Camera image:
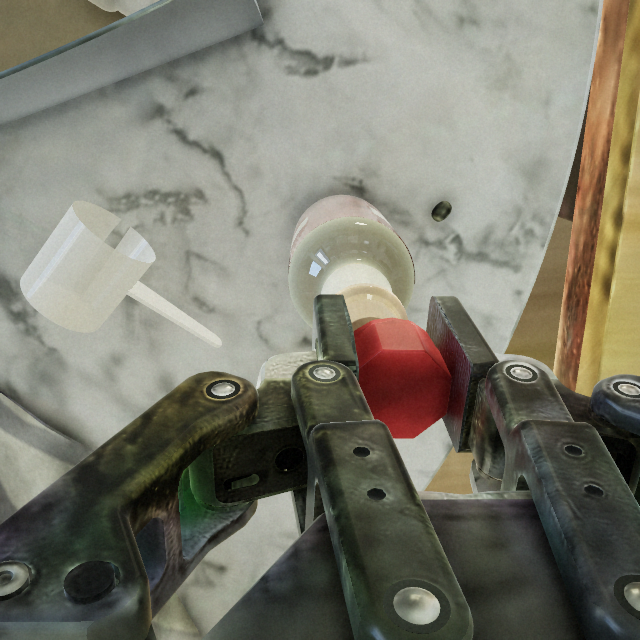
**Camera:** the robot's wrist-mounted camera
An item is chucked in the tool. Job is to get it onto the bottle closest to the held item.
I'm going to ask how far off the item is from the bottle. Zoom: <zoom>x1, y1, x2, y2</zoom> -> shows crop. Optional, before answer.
<zoom>290, 280, 470, 460</zoom>
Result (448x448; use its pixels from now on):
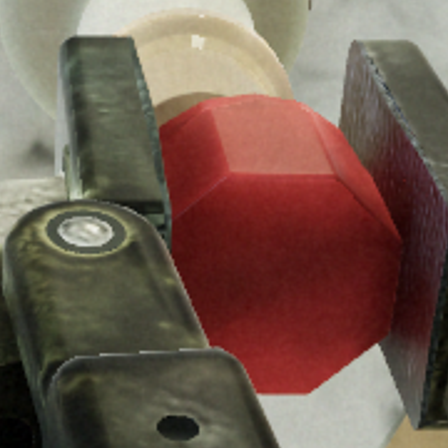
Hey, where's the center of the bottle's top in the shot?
(198, 170)
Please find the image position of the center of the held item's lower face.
(242, 204)
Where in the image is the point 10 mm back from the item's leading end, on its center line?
(260, 260)
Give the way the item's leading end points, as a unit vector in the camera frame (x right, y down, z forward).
[-0.07, -0.45, 0.89]
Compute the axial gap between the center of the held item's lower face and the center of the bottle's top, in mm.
21.9
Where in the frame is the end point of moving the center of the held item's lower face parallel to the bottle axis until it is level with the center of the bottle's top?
(219, 138)
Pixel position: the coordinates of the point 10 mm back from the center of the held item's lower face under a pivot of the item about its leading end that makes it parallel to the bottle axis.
(254, 241)
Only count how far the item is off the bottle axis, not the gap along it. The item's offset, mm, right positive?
3.2 mm
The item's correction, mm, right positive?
-3.2 mm
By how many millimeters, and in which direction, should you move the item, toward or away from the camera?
2.8 mm away from the camera
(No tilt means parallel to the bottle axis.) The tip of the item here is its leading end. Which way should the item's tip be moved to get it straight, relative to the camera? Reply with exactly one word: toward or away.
away
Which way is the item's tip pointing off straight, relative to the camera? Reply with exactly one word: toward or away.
toward
